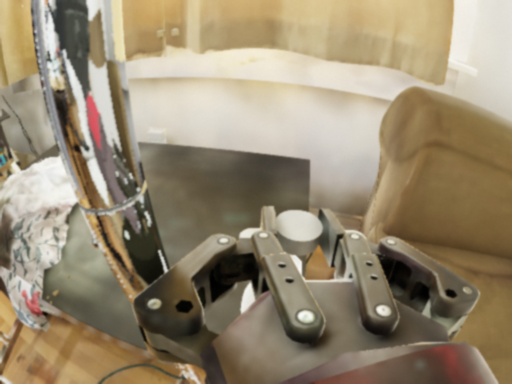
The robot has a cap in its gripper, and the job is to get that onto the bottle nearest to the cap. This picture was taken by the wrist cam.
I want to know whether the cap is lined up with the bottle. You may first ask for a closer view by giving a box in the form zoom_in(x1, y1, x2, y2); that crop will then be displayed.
zoom_in(250, 210, 350, 310)
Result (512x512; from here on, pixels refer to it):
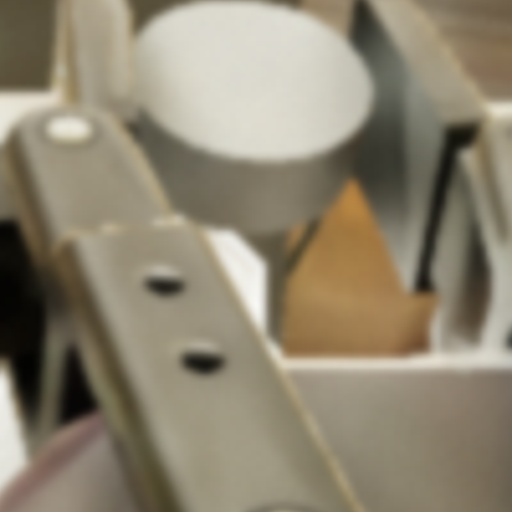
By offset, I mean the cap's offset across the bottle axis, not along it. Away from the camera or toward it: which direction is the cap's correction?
Toward the camera.
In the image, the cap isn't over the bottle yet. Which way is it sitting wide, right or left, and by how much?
Right, 4.1 mm
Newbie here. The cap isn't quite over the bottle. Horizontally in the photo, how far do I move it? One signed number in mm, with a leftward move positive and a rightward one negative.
+4.1 mm
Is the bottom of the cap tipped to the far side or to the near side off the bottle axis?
near side
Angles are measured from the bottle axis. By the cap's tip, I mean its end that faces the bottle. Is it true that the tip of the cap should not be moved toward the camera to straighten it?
Yes
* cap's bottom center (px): (236, 147)
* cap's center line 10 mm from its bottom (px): (248, 87)
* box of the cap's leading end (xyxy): [119, 72, 352, 233]
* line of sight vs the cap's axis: 48°
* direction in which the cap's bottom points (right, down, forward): [-0.04, 0.84, 0.55]
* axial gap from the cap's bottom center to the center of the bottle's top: 20.3 mm
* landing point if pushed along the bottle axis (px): (215, 250)
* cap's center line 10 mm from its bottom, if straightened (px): (247, 90)
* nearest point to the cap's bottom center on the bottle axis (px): (197, 178)
